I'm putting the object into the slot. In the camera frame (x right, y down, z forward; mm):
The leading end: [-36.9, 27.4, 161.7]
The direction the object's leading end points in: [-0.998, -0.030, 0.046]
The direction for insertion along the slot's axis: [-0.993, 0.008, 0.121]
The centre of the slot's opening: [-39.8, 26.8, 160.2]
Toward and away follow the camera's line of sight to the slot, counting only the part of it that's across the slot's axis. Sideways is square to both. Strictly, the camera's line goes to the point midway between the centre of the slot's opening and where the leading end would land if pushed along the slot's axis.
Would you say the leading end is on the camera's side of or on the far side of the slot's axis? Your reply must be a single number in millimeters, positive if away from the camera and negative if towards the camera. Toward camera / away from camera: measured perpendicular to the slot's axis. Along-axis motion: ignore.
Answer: 2.0
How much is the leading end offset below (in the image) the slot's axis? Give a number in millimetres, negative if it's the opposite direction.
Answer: 0.4
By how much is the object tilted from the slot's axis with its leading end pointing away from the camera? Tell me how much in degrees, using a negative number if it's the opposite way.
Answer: -4.6
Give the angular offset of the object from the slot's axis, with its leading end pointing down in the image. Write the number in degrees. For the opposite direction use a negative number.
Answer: -1.4
